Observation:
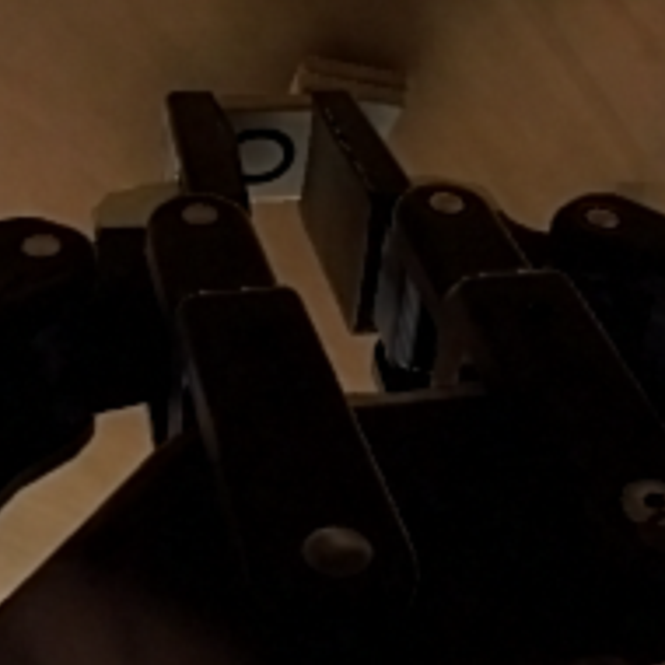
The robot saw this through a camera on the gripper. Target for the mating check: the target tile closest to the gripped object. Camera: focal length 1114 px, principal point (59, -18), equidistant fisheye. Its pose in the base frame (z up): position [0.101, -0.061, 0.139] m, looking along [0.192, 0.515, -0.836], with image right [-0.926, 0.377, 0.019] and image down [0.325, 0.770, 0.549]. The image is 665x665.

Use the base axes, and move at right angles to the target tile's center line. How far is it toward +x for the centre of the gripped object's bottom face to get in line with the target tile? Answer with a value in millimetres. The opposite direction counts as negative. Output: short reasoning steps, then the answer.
Move to the right ≈ 12.6 mm, along [-1.00, 0.06, 0.00]
Move away from the viewer ≈ 7.2 mm, along [0.06, 1.00, 0.00]
x: 12.6 × -1.0 + 7.2 × 0.06 = -12.2 mm
Answer: -12.2
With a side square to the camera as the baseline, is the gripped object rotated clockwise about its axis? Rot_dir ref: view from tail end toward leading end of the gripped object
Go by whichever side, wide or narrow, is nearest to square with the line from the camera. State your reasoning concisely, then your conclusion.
Across its leading end, its midline runs from (193, 141) to (311, 139)
Square to the camera, that would run from (195, 156) to (311, 124)
So it's rolled about 18° clockwise
Answer: Yes
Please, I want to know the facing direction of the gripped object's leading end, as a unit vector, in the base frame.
[0.03, 0.07, -1.00]
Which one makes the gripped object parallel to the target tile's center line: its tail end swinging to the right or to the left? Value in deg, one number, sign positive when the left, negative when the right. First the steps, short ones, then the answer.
Leading end at (253, 140)
10 mm back along its center line: (264, 181)
If it were straight, that would be at (263, 185)
The difference has a component of 1.6 px to the right
At about 6.73 px/mm, that's 1.6 / 6.73 = 0.2 mm
Its tail end leans asin(0.2 / 10) = 1° that way, so its leading end points to the left
Answer: 1
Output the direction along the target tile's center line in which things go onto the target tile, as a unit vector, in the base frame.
[0.00, 0.00, -1.00]
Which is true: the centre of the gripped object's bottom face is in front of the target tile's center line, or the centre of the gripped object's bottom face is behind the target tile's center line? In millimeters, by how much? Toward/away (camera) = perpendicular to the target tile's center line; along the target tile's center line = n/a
7.2 mm in front
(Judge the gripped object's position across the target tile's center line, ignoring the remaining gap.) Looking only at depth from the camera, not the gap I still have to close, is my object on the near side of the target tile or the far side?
It's on the near side.
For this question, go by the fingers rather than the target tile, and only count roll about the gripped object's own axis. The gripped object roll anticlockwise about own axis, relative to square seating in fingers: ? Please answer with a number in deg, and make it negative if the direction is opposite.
-1
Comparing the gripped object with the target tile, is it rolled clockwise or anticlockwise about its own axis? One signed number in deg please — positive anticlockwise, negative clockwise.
14
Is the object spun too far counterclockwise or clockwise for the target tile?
Counterclockwise
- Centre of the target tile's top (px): (335, 139)
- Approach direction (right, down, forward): [-0.02, -0.55, 0.84]
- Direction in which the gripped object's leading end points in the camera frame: [-0.02, -0.48, 0.88]
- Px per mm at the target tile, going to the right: 6.2
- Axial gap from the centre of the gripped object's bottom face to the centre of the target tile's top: 2.7 mm
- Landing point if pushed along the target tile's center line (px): (250, 129)
